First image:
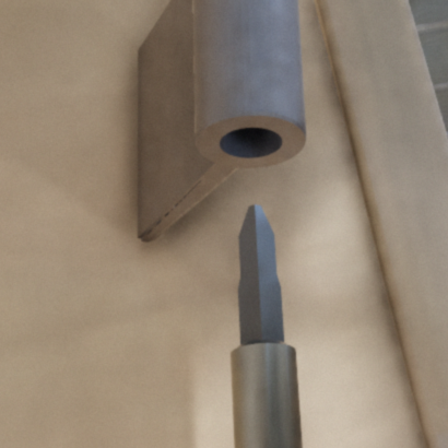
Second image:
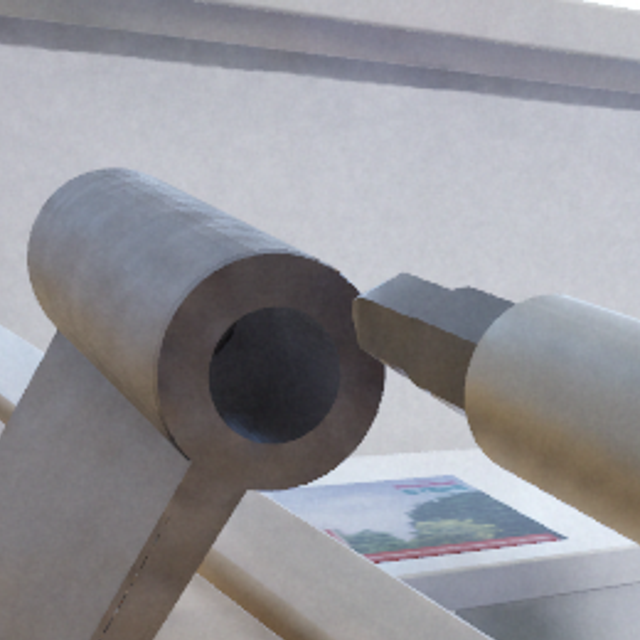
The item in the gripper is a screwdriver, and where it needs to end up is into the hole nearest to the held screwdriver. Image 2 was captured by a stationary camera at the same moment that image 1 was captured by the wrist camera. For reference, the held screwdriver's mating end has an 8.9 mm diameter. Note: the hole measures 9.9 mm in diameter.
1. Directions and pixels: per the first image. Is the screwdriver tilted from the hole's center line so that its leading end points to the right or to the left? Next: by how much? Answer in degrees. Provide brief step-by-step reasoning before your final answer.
Leading end at (254, 207)
30 mm back along its center line: (266, 412)
If it were straight, that would be at (263, 414)
The difference has a component of 3.1 px to the right
At about 7.53 px/mm, that's 3.1 / 7.53 = 0.4 mm
Its tail end leans asin(0.4 / 30) = 1° that way, so its leading end points to the left
Final answer: 1° left

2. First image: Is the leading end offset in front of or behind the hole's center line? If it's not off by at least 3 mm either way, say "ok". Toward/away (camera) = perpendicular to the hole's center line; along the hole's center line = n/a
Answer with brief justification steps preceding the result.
The first image: leading end at (254, 207), hole at (250, 143)
The second image: leading end at (366, 307), hole at (276, 376)
Let g be the gap along the axis, d the offset away from the first image's camera, and s the offset to the right in the first image
s ≈ 0.2 mm
In the first image it looks 9.0 mm out along the axis: 0.88 g + 0.47 d = 9.0
In the second image it looks -6.6 mm across the axis (down is positive): 0.83 d - 0.55 s = -6.6
Solving: g = 14.4 mm, d = -7.8 mm
Final answer: in front

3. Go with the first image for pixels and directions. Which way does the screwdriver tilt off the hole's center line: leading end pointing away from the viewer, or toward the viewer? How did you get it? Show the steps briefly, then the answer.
Leading end at (254, 207)
30 mm back along its center line: (266, 412)
If it were straight, that would be at (263, 414)
The difference has a component of 1.2 px toward the viewer
At about 1.41 px/mm, that's 1.2 / 1.41 = 0.9 mm
Its tail end leans asin(0.9 / 30) = 2° that way, so its leading end points away from the viewer
Final answer: away
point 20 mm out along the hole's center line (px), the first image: (255, 263)
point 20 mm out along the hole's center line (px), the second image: (388, 458)
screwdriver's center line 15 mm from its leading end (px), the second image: (480, 358)
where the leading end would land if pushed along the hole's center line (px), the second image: (284, 264)
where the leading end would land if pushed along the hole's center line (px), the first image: (251, 117)

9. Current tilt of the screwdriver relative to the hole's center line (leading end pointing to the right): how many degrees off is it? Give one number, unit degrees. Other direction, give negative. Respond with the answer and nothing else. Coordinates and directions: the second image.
-1
